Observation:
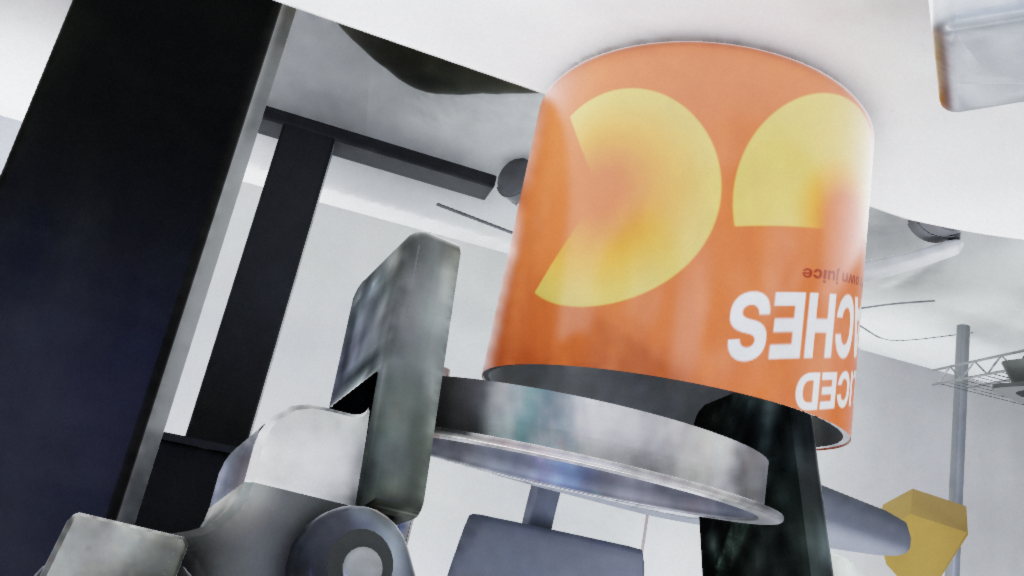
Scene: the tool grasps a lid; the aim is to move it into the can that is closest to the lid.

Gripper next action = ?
Move the lid 13 mm right and 15 mm away from the camera. Then guide it straight in.
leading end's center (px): x=572, y=427
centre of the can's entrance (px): x=656, y=409
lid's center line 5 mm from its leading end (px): x=566, y=458
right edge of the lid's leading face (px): x=764, y=467
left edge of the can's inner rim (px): x=489, y=378
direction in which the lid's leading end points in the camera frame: [0.21, -0.93, 0.29]
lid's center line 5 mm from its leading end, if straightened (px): x=567, y=458
